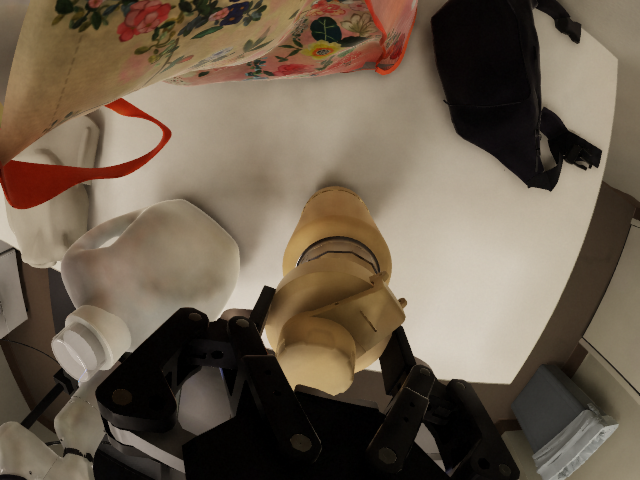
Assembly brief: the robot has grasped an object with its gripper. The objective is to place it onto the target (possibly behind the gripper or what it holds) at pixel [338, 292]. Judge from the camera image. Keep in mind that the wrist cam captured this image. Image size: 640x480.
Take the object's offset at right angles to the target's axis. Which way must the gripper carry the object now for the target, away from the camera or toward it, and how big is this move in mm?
Away from the camera, 4 mm.

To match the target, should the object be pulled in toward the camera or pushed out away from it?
Pushed out

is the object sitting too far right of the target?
no

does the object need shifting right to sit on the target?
yes
